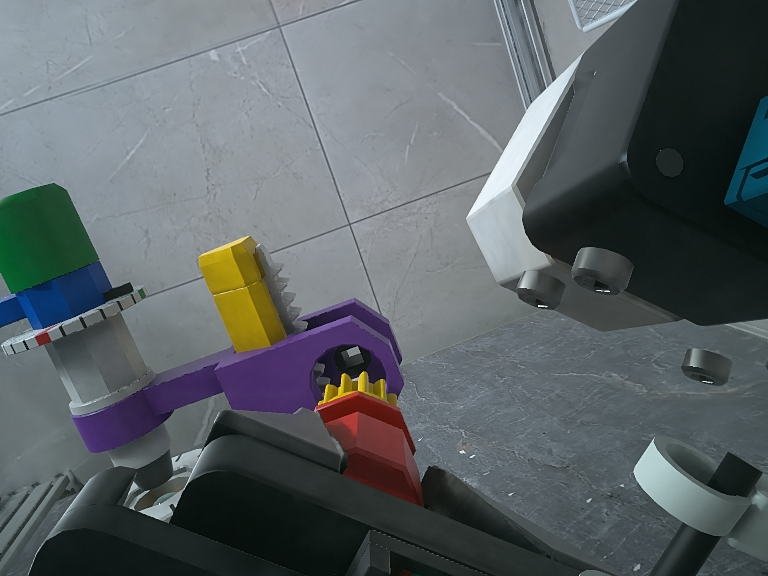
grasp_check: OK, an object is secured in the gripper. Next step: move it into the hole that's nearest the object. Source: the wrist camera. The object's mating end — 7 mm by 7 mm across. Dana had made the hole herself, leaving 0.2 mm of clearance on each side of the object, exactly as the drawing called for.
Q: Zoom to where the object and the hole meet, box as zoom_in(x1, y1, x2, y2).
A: zoom_in(320, 320, 430, 430)
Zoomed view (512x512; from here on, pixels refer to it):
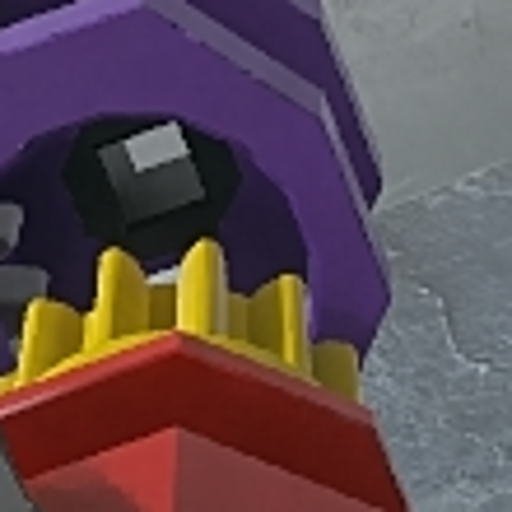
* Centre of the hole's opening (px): [151, 174]
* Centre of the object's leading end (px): [183, 293]
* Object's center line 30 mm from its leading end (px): [177, 457]
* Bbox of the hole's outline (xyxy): [96, 123, 205, 226]
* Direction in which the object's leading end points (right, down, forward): [-0.02, -0.24, 0.97]
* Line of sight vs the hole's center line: 19 deg
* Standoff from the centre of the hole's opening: 33 mm
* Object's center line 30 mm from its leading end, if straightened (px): [167, 452]
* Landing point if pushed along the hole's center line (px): [196, 157]
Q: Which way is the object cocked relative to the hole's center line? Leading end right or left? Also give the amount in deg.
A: Left, 1 deg
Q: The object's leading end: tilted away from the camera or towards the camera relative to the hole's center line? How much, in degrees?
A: Towards, 1 deg
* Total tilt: 2 deg
